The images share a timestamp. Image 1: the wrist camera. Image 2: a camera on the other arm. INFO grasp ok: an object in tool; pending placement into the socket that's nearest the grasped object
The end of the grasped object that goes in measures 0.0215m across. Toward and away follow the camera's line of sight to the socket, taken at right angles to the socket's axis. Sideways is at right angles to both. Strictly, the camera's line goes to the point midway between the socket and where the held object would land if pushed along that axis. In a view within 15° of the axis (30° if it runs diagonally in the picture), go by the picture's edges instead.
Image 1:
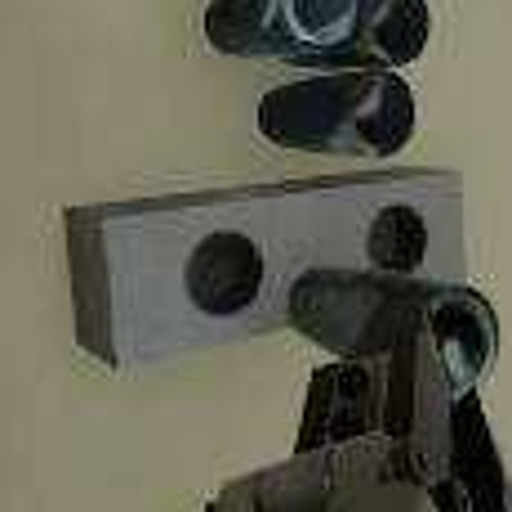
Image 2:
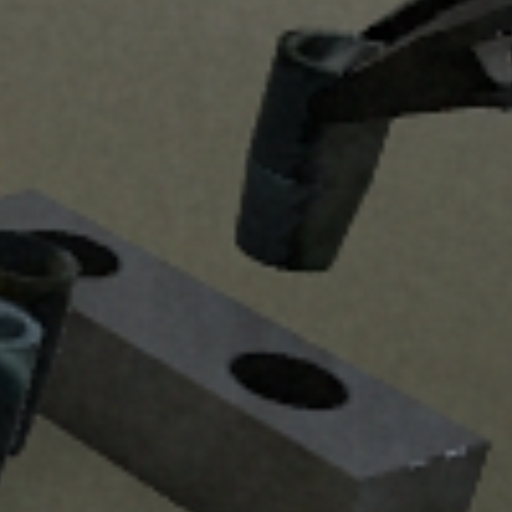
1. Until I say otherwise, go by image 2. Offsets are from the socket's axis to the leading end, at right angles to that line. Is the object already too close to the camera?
No
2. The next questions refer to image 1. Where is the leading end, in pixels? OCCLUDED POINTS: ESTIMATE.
[319, 302]
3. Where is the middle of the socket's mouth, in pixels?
[226, 273]
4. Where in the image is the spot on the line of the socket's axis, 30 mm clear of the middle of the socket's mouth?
[282, 290]
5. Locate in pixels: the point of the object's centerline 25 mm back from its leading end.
[377, 320]
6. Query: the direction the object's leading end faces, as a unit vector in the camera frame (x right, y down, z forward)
[-0.56, -0.06, 0.83]
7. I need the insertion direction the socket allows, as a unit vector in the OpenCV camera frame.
[-0.57, -0.06, 0.82]
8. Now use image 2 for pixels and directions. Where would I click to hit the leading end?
[283, 250]
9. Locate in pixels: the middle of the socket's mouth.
[288, 380]
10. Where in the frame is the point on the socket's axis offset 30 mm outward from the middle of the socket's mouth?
[320, 270]
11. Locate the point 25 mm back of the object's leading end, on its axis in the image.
[311, 157]
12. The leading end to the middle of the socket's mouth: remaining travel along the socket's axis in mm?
26.4 mm
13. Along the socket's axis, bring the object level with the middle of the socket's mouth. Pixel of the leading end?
[256, 345]
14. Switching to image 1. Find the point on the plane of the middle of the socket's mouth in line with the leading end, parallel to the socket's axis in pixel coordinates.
[268, 287]
